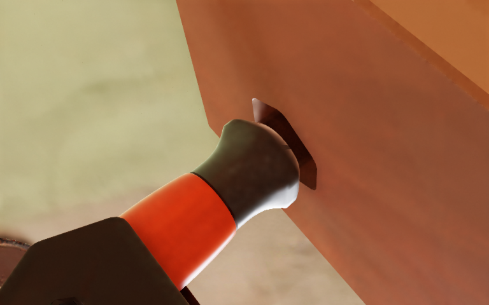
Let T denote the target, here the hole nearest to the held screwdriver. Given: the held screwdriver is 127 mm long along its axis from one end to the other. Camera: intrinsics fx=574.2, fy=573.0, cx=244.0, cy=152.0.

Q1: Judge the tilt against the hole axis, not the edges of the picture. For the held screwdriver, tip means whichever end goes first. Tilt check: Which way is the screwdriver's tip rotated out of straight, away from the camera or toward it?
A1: The tip is rotated 7° away from the camera.
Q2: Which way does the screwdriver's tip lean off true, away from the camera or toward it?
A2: Away
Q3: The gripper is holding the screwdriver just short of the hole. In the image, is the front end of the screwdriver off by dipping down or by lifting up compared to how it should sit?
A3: up
